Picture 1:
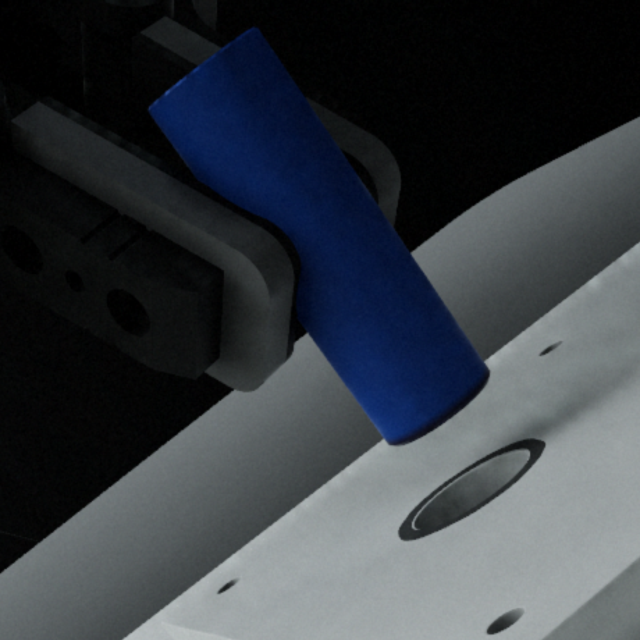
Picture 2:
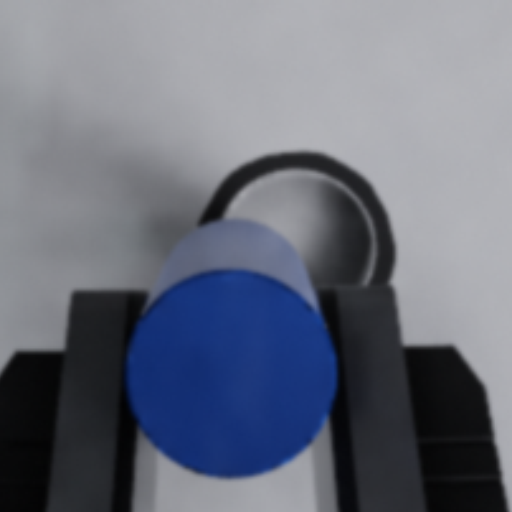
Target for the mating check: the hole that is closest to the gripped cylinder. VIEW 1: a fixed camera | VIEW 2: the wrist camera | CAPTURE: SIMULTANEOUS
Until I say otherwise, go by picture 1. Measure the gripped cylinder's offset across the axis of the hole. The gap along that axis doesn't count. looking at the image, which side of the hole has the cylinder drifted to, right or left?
right

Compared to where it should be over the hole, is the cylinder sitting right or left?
right

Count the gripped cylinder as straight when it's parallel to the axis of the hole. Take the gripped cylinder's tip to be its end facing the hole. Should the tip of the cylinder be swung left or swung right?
It should be swung left.

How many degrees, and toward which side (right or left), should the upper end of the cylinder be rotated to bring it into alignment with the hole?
3° to the right

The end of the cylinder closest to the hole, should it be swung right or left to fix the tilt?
It should be swung left.

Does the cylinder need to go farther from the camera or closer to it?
Closer to the camera, by 7 mm.

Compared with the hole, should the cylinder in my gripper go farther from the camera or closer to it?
It should go closer to the camera.
